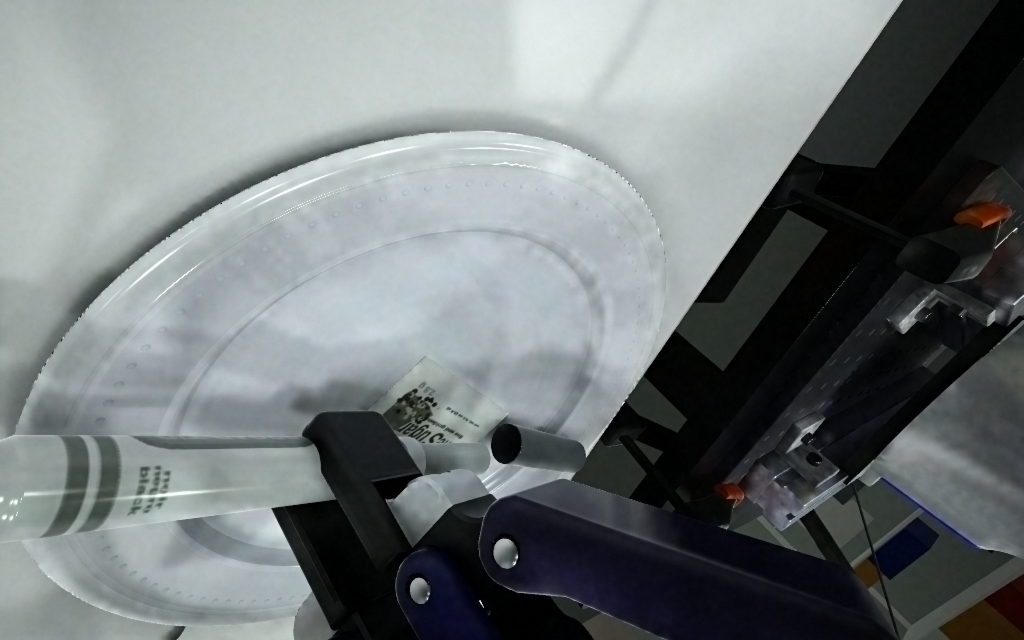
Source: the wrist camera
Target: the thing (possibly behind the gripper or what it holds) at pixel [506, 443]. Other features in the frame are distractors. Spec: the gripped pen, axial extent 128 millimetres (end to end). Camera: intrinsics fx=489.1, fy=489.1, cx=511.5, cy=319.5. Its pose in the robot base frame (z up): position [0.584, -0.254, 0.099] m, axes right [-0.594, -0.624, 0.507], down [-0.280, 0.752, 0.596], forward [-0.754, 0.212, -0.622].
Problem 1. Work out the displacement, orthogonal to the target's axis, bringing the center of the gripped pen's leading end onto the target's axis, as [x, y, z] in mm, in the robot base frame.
[-0.1, -6.3, -3.1]
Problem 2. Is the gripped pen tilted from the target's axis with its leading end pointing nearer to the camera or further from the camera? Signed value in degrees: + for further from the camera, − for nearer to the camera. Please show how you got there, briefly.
If it were straight, the gripped pen would be seen about 42° from end-on
It's seen about 33° from end-on
Its tail end leans 42 - 33 = 9° nearer to the camera, so its leading end points further from the camera
So: +9
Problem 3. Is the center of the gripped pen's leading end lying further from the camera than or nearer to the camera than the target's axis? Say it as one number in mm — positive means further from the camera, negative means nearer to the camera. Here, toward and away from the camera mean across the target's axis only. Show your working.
Leading end at (477, 458), target at (506, 443)
Gap along the axis ≈ 11.9 mm
Pushed straight in, it lands at (499, 461)
Its miss has a component of 3.6 px further from the camera
Scale that way ≈ 2.12 px/mm
Offset = 3.6 / 2.12 = 1.7 mm
So: +1.7
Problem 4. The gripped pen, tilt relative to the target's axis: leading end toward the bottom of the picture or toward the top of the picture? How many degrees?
Up, 6°
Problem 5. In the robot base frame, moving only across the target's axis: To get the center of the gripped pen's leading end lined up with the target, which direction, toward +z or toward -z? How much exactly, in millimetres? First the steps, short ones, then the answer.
Move toward the bottom of the picture ≈ -6.8 mm, along [0.03, 0.76, 0.65]
Move further from the camera ≈ -1.7 mm, along [-0.03, 0.65, -0.76]
z: -6.8 × 0.65 + -1.7 × -0.76 = -3.1 mm
So: -z, 3.1 mm
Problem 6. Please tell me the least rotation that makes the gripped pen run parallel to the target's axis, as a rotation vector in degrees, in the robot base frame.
[0, 11, 2]
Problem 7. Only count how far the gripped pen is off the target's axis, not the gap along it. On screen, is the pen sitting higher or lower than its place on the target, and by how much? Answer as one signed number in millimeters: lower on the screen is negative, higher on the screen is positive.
-6.8 mm
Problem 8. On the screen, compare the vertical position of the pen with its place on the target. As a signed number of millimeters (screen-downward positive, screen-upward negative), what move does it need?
-6.8 mm
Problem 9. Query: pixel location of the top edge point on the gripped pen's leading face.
(479, 442)
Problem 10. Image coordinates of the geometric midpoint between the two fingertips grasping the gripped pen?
(324, 444)
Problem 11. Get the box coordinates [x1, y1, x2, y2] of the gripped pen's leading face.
[464, 442, 490, 474]
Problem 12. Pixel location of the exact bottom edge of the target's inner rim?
(502, 463)
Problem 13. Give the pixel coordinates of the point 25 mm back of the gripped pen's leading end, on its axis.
(431, 461)
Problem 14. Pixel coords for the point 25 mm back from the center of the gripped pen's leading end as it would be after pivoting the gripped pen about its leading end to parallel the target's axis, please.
(422, 450)
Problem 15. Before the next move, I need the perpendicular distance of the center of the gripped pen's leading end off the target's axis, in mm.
7.0 mm
